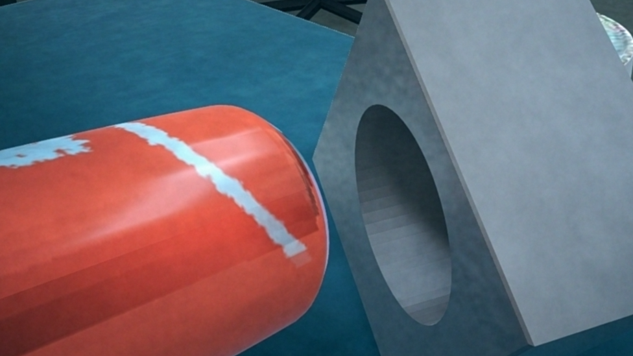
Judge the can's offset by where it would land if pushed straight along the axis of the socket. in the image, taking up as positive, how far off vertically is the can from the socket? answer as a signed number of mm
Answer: +9 mm

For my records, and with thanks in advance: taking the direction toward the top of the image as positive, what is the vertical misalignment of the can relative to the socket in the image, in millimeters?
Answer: +9 mm

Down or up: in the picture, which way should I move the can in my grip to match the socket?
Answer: down

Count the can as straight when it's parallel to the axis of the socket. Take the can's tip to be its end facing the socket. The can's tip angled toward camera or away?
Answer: away

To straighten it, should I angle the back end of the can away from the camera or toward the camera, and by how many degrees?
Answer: Away from the camera, 25 degrees

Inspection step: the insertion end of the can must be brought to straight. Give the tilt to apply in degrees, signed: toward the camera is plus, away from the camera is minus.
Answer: 25°

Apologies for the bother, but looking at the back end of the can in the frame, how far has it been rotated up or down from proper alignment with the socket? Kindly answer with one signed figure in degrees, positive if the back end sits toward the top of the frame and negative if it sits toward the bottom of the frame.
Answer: -6°

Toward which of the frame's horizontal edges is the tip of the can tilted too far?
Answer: Toward the top edge

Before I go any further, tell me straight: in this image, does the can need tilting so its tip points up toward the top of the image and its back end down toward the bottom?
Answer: No
